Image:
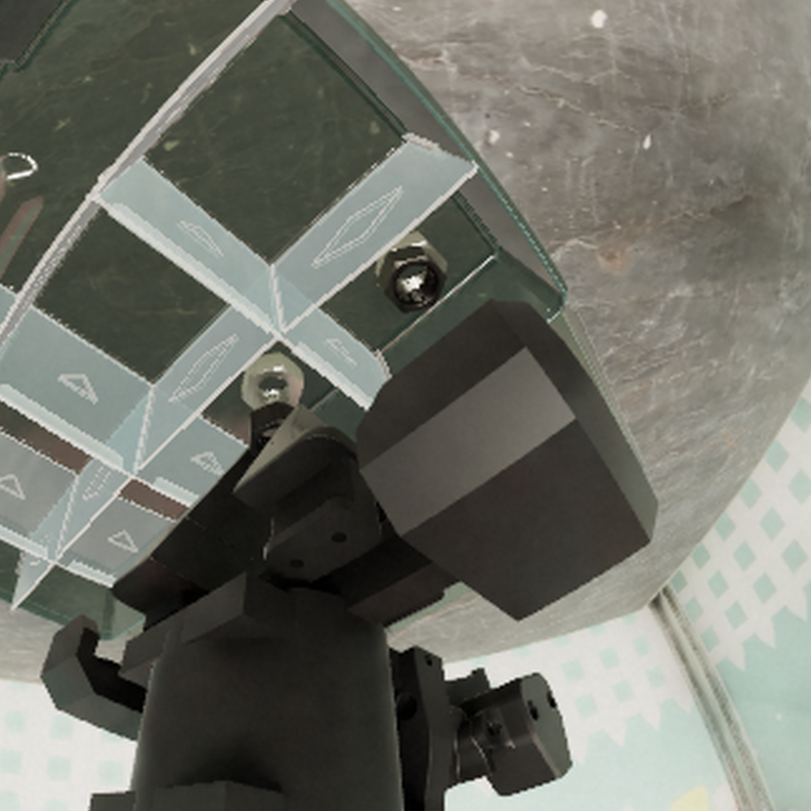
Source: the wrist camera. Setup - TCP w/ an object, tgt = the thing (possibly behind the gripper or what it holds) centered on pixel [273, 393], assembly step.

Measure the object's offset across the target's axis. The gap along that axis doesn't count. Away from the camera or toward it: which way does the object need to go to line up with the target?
toward
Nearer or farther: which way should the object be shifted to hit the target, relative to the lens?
Nearer
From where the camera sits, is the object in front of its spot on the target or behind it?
behind
